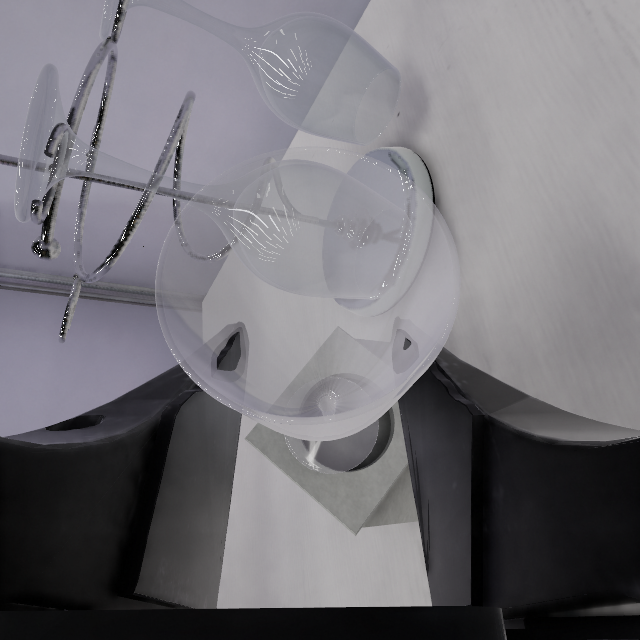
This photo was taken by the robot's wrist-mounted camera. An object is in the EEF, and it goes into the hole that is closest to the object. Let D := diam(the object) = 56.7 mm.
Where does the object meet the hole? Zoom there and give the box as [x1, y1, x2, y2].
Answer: [240, 280, 480, 520]
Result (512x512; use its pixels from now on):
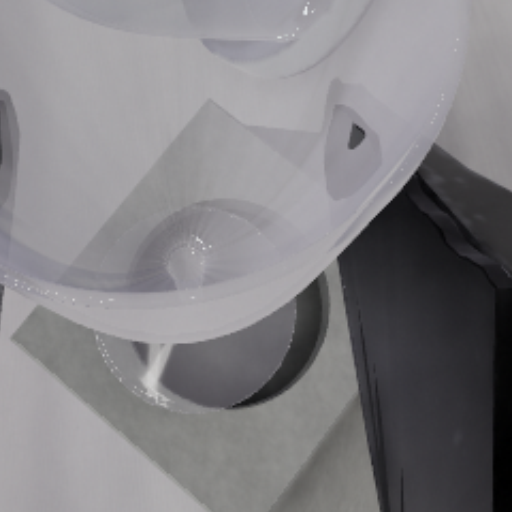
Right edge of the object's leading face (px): [295, 305]
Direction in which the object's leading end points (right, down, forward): [0.04, 0.35, 0.94]
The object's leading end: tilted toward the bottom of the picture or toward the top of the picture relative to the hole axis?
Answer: Down
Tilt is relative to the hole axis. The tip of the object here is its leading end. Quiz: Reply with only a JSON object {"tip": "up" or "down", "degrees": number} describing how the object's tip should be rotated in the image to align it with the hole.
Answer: {"tip": "up", "degrees": 4}
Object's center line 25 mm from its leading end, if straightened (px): [193, 299]
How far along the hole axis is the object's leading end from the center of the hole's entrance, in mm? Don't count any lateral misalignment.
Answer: Can't tell exactly from nearly end-on: probably 0 to 19 mm. A side view would help.
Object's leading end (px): [193, 306]
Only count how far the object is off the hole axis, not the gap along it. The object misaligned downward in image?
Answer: Yes
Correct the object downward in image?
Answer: No
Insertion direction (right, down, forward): [0.02, 0.28, 0.96]
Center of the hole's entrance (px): [226, 300]
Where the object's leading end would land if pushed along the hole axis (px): [193, 308]
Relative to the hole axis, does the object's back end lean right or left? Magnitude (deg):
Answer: Left, 1°
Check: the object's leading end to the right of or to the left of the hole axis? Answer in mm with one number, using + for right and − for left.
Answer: -9.5
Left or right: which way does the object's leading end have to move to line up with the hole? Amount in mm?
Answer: Right, 9.5 mm
